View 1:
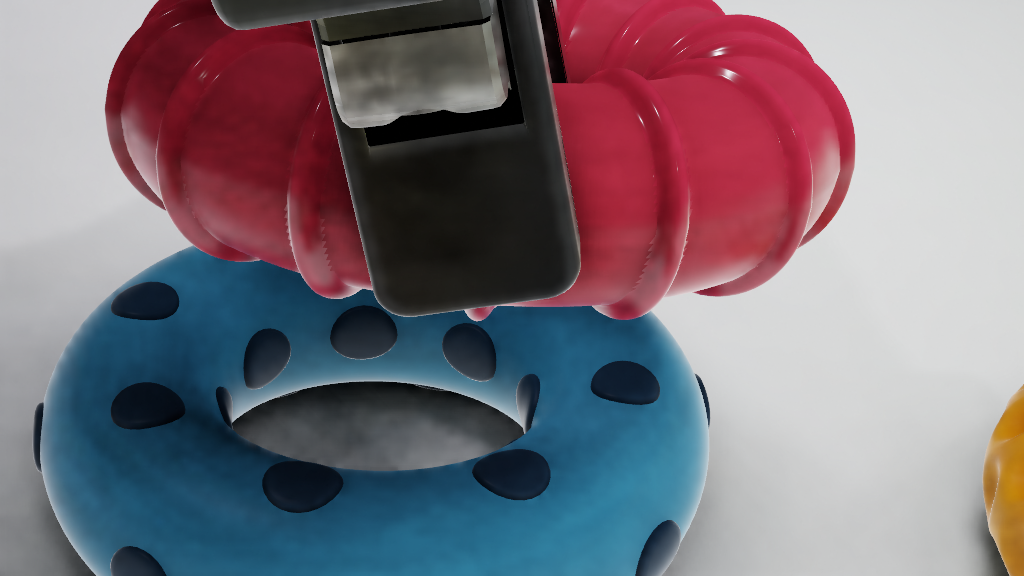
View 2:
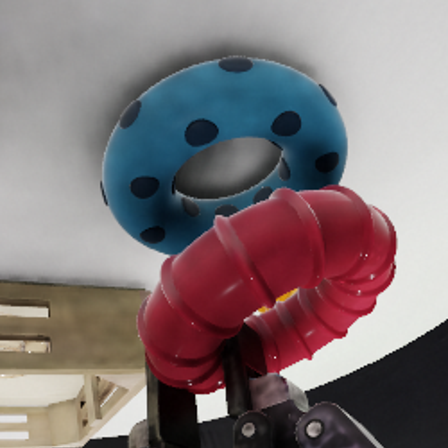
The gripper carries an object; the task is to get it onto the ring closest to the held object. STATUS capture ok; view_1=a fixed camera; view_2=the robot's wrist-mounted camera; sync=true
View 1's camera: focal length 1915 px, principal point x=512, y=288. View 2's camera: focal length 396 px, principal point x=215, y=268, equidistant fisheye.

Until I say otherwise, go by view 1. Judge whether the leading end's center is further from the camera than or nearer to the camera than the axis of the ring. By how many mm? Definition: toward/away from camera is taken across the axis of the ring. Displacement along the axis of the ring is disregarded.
7.0 mm nearer

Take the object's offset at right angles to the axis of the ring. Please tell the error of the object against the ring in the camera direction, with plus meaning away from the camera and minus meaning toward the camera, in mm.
-7.0 mm

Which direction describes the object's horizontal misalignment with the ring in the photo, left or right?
Right

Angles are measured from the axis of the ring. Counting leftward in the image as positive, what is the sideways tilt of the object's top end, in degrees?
-2°

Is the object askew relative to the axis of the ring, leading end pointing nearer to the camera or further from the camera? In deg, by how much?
11° nearer

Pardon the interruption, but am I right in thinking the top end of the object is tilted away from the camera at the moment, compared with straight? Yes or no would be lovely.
Yes
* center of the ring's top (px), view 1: x=378, y=334
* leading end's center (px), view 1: x=473, y=223
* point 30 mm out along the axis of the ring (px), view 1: x=383, y=146
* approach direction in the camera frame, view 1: [-0.06, 0.86, 0.51]
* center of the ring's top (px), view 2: x=238, y=200
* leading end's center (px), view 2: x=256, y=271
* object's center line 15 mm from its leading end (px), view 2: x=275, y=304
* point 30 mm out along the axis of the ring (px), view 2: x=262, y=269
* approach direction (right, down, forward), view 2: [-0.22, -0.84, 0.50]
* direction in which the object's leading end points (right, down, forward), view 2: [-0.39, -0.75, 0.54]
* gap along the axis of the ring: 22.6 mm
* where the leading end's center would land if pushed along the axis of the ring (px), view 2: x=240, y=223
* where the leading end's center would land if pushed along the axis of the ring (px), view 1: x=466, y=364

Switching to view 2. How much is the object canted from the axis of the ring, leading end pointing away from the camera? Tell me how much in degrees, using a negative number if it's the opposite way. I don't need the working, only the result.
2

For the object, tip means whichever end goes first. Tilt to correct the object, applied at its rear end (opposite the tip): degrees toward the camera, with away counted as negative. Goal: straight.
-2°
